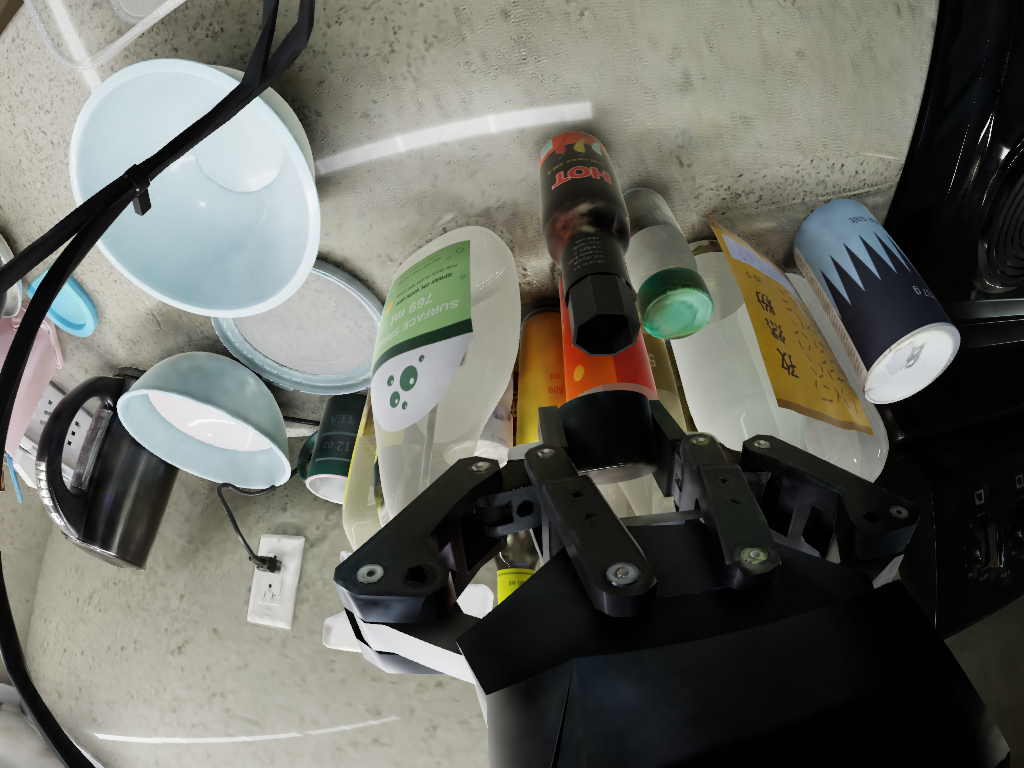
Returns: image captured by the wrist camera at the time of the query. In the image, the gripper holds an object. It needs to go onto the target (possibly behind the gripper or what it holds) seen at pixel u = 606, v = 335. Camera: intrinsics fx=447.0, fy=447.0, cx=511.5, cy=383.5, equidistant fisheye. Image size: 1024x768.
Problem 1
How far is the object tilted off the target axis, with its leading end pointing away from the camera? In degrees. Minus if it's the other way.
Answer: -13

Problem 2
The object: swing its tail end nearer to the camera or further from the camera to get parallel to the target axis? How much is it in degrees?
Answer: Nearer, 13 deg

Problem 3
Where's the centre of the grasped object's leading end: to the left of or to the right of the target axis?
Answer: Left

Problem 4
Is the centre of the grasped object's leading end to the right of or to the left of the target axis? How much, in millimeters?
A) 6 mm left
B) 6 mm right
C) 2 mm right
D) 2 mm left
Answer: A
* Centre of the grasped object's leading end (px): (602, 407)
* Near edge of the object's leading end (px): (599, 391)
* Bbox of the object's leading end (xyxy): [556, 389, 648, 422]
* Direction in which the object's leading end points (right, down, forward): [-0.06, -0.92, 0.39]
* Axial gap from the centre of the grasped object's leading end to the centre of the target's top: 34 mm
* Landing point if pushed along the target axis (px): (592, 338)
